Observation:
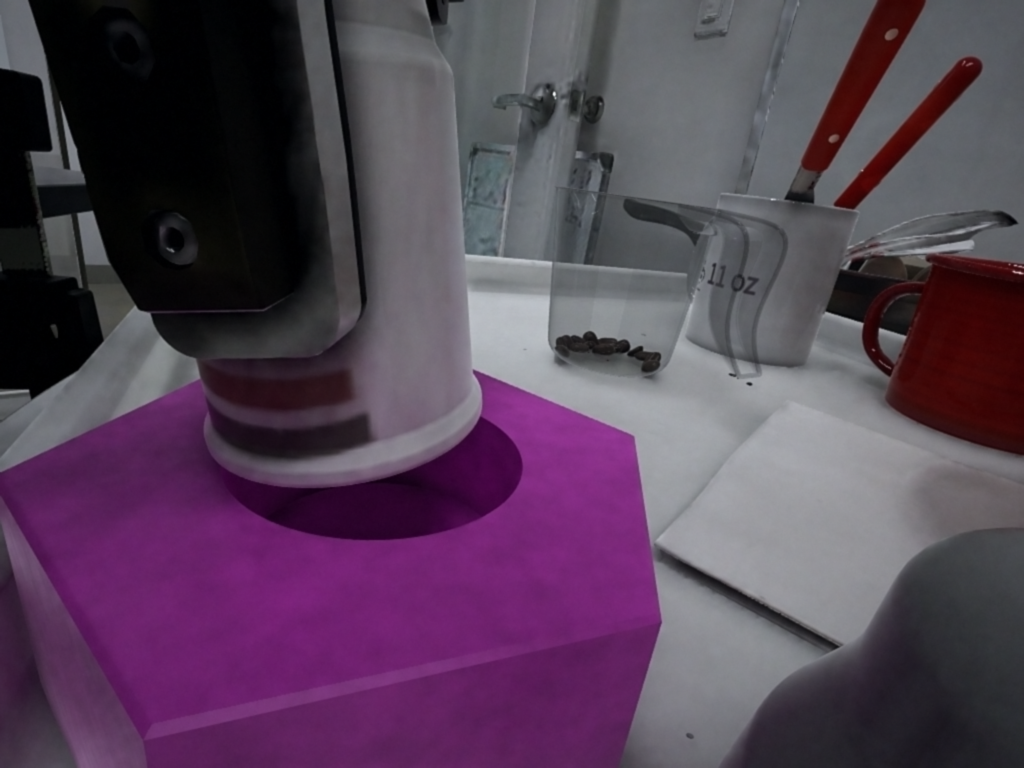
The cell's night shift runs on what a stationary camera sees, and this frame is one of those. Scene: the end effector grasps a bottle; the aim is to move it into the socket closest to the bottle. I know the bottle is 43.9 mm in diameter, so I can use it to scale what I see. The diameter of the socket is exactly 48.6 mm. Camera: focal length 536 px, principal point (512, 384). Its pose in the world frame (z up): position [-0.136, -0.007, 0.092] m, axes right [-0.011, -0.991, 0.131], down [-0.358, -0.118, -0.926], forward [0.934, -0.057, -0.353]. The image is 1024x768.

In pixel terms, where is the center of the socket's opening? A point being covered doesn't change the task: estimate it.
(382, 449)
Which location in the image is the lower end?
(353, 413)
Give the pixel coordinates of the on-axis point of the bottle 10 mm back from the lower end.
(345, 359)
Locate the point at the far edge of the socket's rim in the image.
(381, 393)
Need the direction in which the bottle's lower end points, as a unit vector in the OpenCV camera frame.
[0.01, 0.91, 0.42]
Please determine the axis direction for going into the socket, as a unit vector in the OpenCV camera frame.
[-0.13, 0.93, 0.35]
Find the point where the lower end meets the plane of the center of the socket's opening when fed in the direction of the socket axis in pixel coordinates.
(352, 441)
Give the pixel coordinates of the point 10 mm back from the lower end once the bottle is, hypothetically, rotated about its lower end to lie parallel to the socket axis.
(354, 358)
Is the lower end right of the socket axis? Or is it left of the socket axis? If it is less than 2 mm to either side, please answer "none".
left
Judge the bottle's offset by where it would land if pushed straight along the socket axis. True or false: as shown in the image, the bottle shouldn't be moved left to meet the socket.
True
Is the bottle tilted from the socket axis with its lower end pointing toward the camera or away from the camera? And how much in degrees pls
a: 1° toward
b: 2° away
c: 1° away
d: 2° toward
b
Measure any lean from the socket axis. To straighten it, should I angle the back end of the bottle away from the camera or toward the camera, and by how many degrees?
Away from the camera, 2 degrees
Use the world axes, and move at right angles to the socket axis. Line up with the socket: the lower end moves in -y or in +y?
-y
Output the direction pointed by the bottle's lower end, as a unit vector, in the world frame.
[0.07, -0.14, -0.99]
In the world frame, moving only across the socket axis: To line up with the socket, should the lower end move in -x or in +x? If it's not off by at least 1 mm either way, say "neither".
-x
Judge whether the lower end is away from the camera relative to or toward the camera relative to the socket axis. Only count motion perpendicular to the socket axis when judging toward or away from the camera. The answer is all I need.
away
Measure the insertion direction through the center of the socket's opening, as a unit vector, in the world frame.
[0.00, 0.00, -1.00]
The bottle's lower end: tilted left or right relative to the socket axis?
right
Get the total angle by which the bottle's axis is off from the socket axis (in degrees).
9°
